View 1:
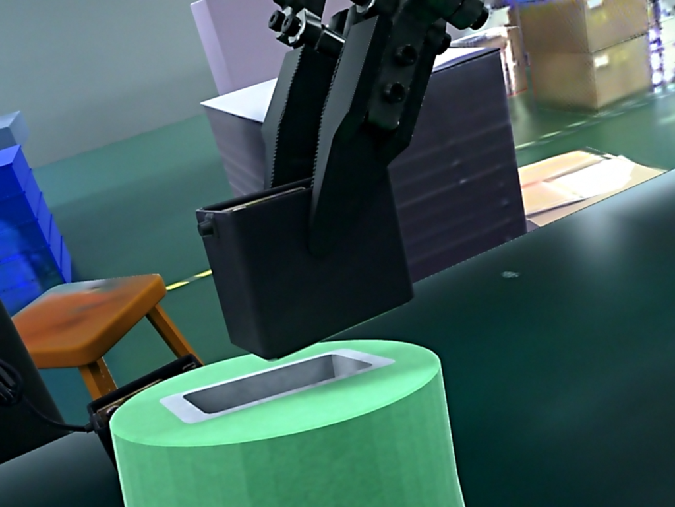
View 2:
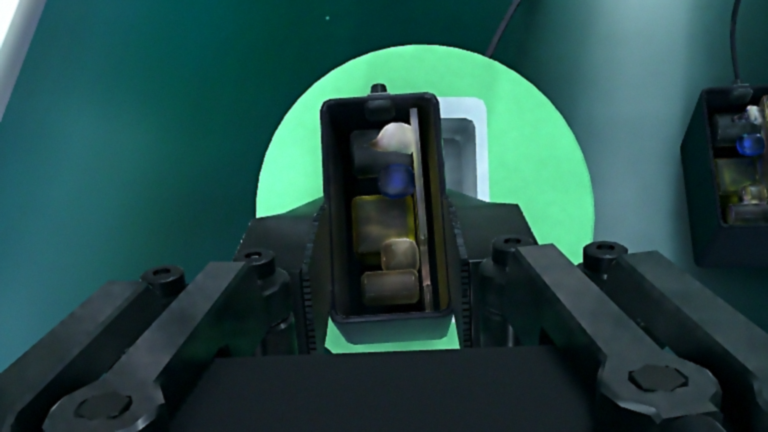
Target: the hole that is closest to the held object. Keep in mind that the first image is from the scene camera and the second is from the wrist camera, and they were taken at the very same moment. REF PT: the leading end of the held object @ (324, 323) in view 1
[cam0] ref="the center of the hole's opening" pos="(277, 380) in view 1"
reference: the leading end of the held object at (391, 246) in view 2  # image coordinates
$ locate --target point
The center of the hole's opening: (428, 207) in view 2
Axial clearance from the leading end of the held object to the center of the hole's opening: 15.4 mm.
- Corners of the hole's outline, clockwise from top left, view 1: (179, 395), (332, 353), (376, 365), (207, 415)
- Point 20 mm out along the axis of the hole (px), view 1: (266, 314)
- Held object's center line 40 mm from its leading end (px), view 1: (292, 187)
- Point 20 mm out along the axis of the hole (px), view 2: (437, 195)
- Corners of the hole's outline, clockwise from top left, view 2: (376, 117), (475, 118), (480, 299), (379, 300)
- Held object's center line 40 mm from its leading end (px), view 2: (385, 202)
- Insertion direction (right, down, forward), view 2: [-0.07, 0.14, 0.99]
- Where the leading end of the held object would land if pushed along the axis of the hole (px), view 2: (386, 252)
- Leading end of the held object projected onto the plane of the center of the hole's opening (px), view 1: (333, 375)

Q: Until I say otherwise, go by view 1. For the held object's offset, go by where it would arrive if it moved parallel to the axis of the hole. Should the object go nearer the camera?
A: No

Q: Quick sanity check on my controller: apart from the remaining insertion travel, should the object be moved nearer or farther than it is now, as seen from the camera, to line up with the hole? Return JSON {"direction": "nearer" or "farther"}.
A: {"direction": "farther"}

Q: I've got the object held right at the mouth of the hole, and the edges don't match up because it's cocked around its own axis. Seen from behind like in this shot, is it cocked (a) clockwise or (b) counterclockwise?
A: b

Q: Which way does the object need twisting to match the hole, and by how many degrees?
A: Clockwise, 3°

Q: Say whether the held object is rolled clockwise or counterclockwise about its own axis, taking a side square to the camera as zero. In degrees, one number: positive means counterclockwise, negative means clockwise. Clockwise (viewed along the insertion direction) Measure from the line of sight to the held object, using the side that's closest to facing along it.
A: 27

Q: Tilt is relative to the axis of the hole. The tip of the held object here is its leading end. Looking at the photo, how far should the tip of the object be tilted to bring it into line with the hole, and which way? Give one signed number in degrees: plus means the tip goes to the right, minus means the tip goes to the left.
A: -4°

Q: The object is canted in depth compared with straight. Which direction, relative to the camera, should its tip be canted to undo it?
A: Toward the camera

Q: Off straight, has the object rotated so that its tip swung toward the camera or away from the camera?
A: Away from the camera
